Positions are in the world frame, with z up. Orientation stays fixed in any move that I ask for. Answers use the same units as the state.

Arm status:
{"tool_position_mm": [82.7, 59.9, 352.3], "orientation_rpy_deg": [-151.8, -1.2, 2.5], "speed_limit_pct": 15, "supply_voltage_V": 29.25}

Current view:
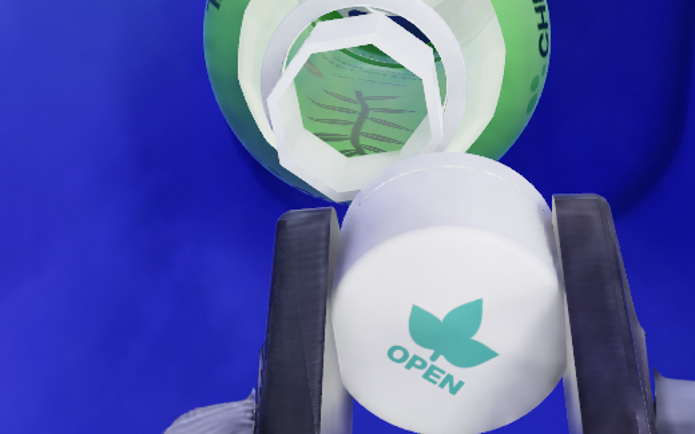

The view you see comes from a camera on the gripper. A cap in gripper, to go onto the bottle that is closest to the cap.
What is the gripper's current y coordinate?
59.9

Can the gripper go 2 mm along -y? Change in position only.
[0.0, -2.0, 0.0]
